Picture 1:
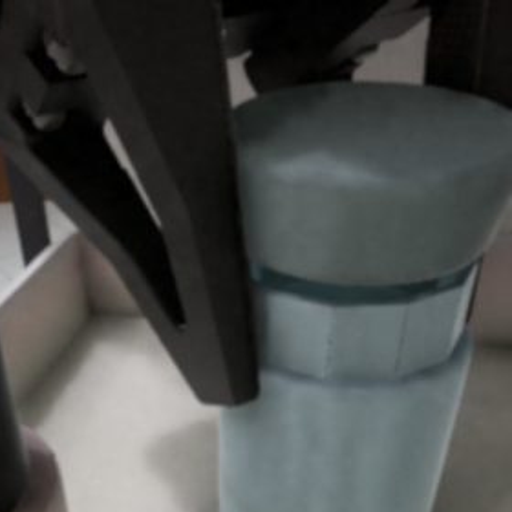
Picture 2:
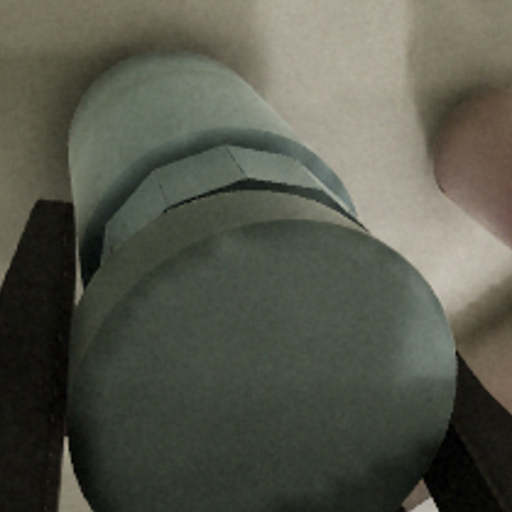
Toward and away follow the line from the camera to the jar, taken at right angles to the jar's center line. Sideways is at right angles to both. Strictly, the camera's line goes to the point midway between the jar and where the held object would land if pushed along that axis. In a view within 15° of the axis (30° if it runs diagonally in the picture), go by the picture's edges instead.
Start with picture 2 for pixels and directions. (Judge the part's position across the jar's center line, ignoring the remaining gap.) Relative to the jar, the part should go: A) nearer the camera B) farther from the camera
A
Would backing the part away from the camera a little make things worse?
Yes
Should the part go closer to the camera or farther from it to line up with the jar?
Closer
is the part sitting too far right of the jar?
no
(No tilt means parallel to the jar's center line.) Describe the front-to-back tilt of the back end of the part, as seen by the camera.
Leaning toward the camera
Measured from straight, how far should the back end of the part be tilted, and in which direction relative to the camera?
7°, away from the camera
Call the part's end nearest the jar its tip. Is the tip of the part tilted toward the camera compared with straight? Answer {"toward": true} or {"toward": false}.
{"toward": false}
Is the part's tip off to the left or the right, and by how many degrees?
The left, 4°
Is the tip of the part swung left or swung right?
It's swung left.
